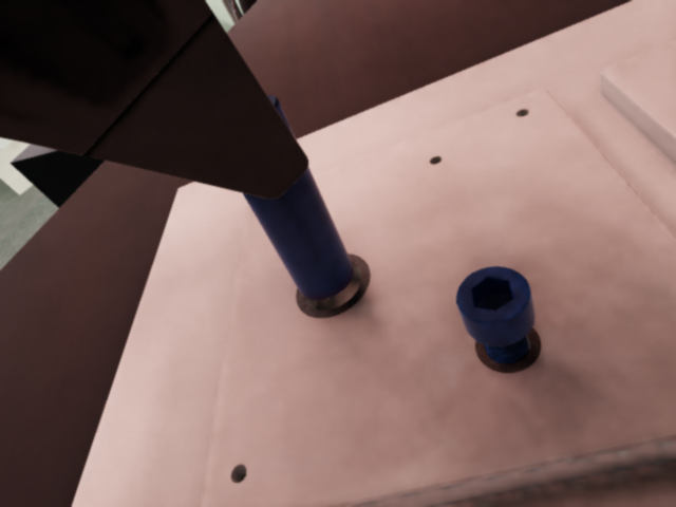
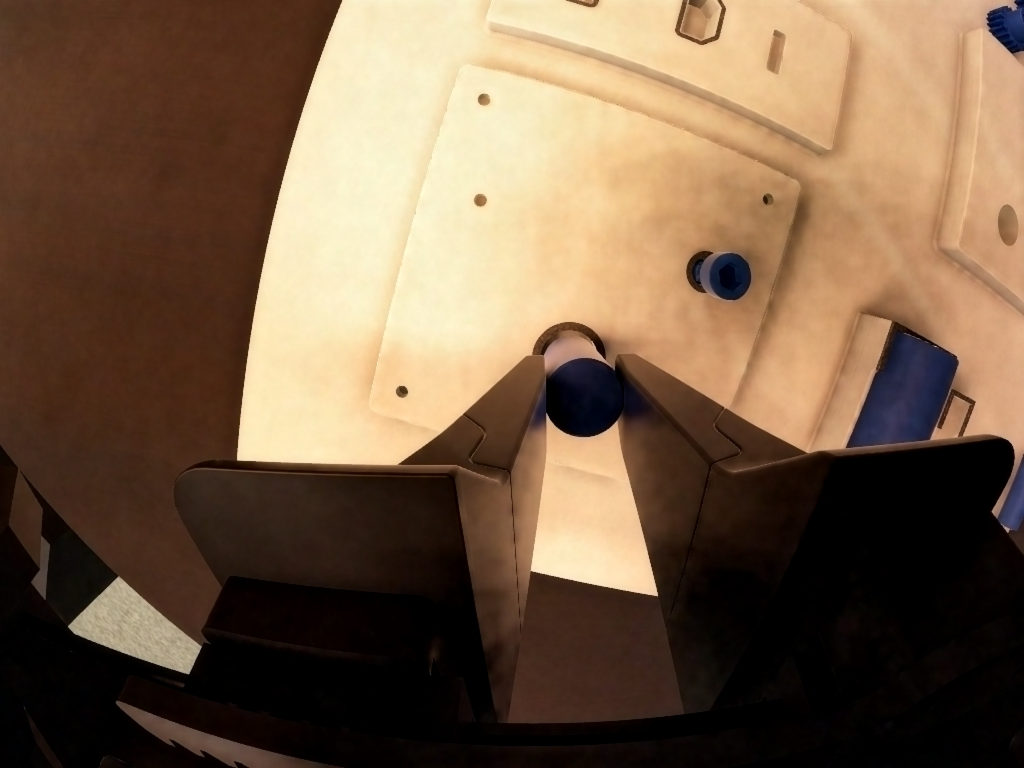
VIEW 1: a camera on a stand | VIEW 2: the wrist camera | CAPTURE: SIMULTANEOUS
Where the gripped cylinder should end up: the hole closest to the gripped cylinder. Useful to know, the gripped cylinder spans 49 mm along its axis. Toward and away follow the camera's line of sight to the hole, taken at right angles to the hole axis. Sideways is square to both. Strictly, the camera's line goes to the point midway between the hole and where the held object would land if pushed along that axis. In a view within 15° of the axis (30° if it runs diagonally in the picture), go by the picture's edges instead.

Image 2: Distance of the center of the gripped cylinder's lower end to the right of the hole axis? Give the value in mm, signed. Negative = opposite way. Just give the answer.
0
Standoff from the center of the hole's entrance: 3 mm
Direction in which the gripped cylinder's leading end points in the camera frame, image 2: [0.05, -0.18, 0.98]

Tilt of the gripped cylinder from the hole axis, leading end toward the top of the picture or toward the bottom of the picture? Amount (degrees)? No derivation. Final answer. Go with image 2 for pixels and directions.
Down, 4 deg
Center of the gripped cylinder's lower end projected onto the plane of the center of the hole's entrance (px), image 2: (569, 360)
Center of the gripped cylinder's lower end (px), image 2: (570, 362)
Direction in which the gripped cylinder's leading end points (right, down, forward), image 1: [0.33, 0.71, 0.62]
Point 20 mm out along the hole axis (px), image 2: (576, 375)

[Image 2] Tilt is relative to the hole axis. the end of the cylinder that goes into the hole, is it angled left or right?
right
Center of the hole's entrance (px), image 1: (332, 284)
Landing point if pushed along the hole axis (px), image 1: (331, 285)
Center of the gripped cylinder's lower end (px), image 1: (326, 278)
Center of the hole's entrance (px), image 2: (569, 359)
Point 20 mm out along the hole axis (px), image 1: (299, 234)
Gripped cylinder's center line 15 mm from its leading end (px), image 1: (305, 237)
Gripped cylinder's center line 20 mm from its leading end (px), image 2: (575, 374)
